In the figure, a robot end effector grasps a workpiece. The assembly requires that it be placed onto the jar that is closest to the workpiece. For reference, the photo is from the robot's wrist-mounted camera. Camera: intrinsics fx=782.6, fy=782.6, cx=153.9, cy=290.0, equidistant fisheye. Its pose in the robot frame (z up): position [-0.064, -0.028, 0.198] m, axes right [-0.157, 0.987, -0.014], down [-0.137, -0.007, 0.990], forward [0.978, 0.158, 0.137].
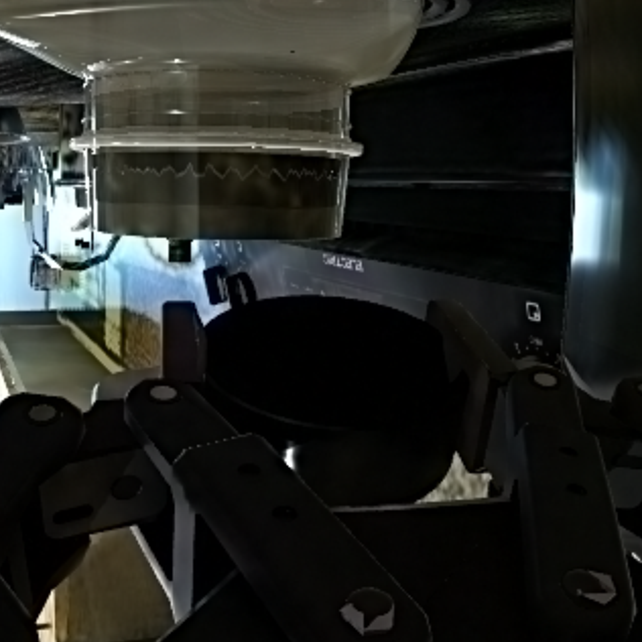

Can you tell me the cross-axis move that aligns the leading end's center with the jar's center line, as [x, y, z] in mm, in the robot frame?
[8.9, -21.8, 0.0]

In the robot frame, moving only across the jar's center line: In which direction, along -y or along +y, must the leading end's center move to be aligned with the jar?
-y

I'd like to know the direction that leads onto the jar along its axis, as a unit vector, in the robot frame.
[0.00, 0.00, -1.00]

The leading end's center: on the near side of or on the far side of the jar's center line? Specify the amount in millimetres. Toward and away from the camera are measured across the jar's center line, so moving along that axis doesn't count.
Unclear from this view: somewhere between 16.0 mm to the near side and 1.0 mm to the far side. I'd look again from closer, or from another side.

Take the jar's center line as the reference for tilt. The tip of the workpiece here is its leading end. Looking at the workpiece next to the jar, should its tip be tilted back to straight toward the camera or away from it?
Its tip should be tilted back away from the camera.

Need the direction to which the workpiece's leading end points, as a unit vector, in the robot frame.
[-0.27, -0.06, -0.96]

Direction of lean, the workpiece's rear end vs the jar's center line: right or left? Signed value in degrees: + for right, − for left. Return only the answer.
-2

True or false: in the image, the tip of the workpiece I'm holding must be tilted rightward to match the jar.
False
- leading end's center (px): x=332, y=352
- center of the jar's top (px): x=214, y=231
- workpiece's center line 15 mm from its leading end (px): x=324, y=417
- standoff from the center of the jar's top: 22.5 mm
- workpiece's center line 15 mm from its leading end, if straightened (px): x=327, y=427
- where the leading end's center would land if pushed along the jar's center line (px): x=337, y=235
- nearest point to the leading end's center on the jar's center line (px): x=211, y=346
